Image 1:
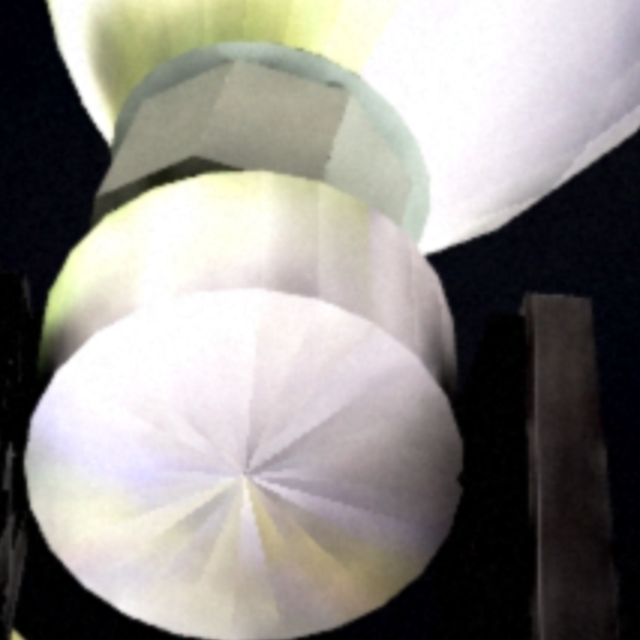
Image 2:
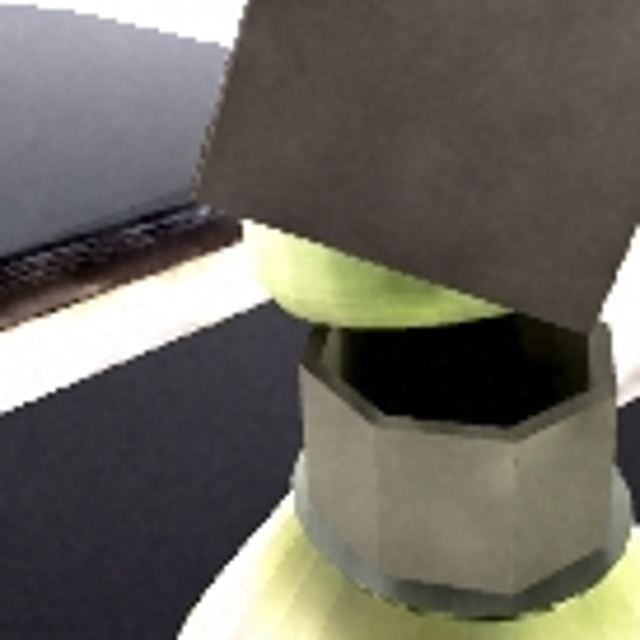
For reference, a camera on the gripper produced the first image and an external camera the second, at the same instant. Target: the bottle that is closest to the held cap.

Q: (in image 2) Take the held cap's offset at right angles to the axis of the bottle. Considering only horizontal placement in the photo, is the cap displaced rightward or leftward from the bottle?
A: It's displaced leftward.
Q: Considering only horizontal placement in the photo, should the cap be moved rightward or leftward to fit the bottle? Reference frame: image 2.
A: It should be moved rightward.
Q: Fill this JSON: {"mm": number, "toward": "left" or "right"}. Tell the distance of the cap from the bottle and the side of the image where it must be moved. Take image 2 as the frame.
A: {"mm": 1, "toward": "right"}
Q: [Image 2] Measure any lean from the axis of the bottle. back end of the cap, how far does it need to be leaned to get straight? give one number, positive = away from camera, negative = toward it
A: -11°
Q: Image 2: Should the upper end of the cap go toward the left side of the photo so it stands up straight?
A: No
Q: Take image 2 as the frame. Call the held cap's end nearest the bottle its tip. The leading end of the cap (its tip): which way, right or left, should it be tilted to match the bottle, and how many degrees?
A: Left, 10°
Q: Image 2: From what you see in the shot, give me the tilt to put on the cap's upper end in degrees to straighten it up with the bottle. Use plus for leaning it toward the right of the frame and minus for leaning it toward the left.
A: 10°
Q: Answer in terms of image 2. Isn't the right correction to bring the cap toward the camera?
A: Yes
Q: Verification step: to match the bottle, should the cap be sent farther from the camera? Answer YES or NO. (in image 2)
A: NO
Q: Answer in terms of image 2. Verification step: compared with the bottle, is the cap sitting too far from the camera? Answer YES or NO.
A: YES
